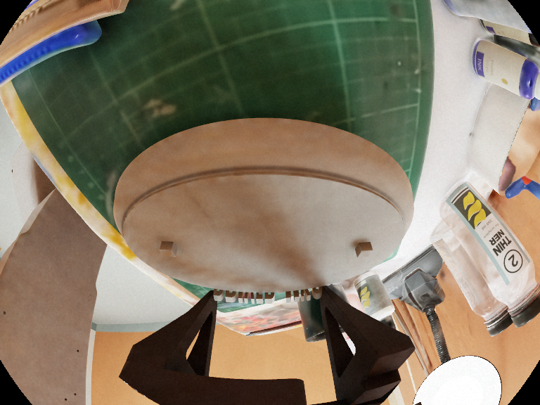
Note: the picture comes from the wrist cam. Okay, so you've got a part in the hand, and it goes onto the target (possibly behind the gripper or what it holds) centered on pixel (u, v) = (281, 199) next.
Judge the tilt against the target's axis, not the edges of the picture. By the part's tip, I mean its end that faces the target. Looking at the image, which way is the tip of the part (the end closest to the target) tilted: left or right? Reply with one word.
right
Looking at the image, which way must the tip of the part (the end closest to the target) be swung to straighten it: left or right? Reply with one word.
left
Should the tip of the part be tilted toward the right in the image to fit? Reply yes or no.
no
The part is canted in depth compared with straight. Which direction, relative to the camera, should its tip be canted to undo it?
Away from the camera
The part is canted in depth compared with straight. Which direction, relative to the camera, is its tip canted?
Toward the camera
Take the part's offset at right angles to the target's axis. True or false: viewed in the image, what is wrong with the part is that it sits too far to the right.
False
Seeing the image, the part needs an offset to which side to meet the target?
The right
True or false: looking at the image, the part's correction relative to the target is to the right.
True
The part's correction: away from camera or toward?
Away from the camera.
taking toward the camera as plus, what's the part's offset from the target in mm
+6 mm
